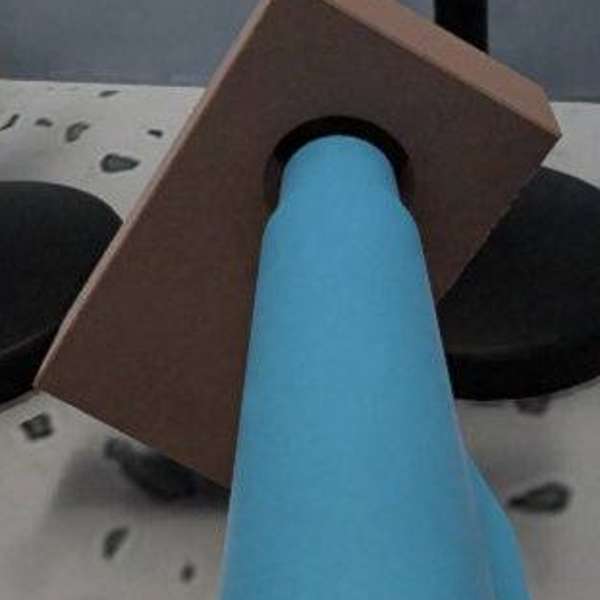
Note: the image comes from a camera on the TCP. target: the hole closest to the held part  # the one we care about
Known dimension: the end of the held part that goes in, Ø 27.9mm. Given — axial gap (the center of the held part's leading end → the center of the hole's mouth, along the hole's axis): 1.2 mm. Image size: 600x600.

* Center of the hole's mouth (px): [339, 185]
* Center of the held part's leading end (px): [338, 180]
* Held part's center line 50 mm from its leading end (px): [346, 364]
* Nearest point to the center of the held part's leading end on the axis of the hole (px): [338, 188]
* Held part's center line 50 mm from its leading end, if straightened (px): [327, 340]
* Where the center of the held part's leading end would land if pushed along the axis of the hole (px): [338, 177]
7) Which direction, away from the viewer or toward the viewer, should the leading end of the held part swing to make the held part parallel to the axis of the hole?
Away
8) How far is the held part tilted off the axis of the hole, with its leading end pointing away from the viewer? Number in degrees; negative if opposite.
-5
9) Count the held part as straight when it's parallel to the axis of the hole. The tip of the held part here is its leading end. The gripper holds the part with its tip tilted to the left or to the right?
The tip is tilted to the left.
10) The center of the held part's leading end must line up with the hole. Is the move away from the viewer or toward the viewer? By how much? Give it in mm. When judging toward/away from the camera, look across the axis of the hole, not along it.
Away, 1.7 mm
